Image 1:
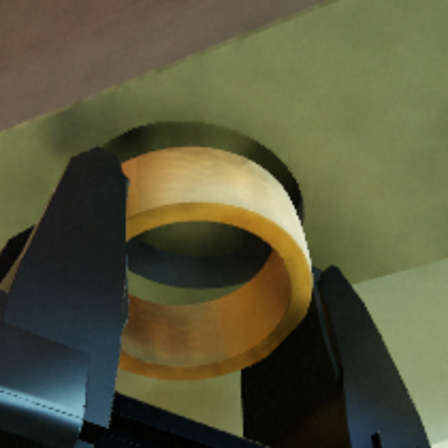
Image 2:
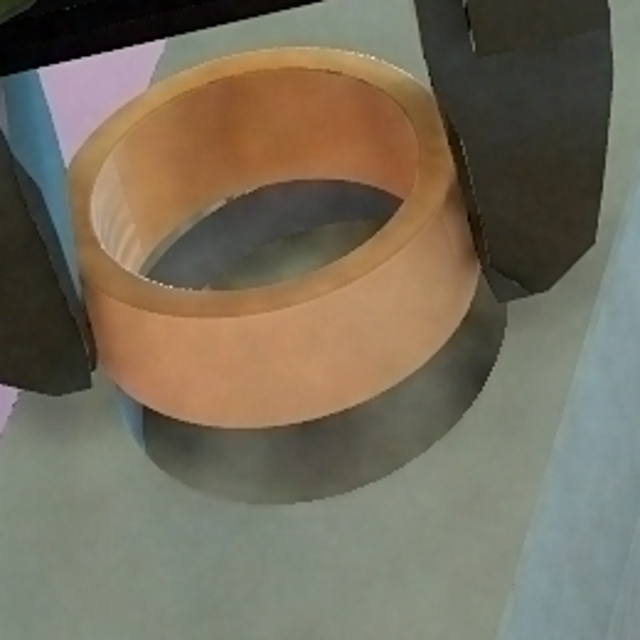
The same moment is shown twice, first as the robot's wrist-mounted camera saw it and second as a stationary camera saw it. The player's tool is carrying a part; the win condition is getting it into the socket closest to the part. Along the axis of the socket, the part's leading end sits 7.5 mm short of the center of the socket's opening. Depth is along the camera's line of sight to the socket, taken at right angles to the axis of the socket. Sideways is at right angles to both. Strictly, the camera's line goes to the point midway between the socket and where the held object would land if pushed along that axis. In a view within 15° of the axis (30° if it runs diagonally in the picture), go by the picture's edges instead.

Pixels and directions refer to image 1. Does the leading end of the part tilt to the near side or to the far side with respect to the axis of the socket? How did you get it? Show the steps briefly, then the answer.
Leading end at (184, 238)
10 mm back along its center line: (189, 277)
If it were straight, that would be at (178, 280)
The difference has a component of 3.7 px to the near side
At about 4.08 px/mm, that's 3.7 / 4.08 = 0.9 mm
Its rear end leans asin(0.9 / 10) = 5° that way, so its leading end points to the far side
=> Far side

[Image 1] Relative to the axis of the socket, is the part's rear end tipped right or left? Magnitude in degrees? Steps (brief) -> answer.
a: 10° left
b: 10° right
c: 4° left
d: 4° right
Leading end at (184, 238)
10 mm back along its center line: (189, 277)
If it were straight, that would be at (178, 280)
The difference has a component of 10.0 px right
At about 5.99 px/mm, that's 10.0 / 5.99 = 1.7 mm
Its rear end leans asin(1.7 / 10) = 10° that way, so its leading end points left
=> b

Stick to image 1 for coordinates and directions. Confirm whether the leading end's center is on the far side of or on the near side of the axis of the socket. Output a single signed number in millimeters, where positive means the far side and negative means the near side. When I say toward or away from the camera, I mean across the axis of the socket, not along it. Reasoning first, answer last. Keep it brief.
Image 1: leading end at (184, 238), socket at (189, 211)
Image 2: leading end at (284, 286), socket at (309, 330)
Let g be the gap along the axis, d the offset away from image 1's camera, and s the offset to the right in image 1
s ≈ -0.2 mm
In image 1 it looks 4.8 mm out along the axis: 0.69 g + 0.73 d = 4.8
In image 2 it looks 5.0 mm out along the axis: 0.63 g - 0.74 d + 0.23 s = 5.0
Solving: g = 7.5 mm, d = -0.5 mm
=> -0.5

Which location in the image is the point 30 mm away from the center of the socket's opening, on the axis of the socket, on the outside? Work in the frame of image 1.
(170, 343)

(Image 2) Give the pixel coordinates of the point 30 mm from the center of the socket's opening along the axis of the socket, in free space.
(222, 148)

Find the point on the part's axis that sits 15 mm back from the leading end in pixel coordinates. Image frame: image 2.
(253, 174)

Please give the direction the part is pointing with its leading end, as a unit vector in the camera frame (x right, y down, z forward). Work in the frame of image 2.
[0.15, 0.74, 0.65]

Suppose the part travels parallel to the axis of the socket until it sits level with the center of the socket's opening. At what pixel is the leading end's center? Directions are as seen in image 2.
(305, 328)

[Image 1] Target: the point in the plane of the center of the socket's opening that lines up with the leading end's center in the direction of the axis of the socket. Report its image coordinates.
(189, 209)
